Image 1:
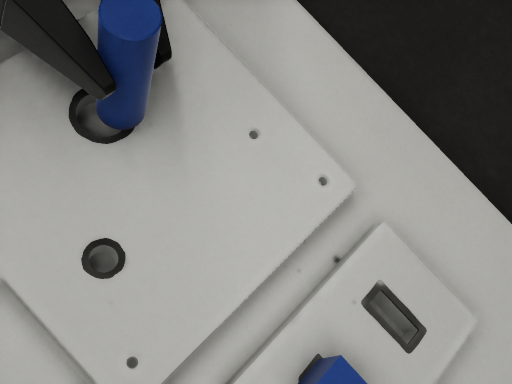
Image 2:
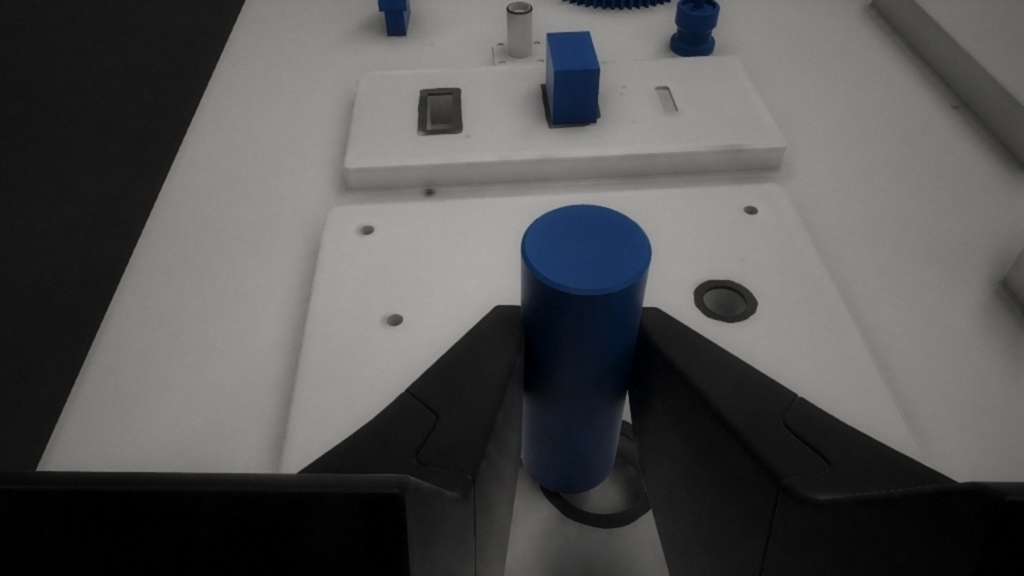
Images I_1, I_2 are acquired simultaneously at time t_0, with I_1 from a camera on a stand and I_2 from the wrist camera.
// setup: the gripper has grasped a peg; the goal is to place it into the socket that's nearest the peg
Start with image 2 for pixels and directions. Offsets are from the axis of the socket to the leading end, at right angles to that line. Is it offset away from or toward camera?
Away

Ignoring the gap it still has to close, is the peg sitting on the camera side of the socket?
No

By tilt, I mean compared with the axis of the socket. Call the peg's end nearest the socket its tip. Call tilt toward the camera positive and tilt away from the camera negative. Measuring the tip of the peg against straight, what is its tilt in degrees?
-2.5°

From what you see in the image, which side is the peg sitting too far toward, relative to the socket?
The left

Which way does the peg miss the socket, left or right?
left
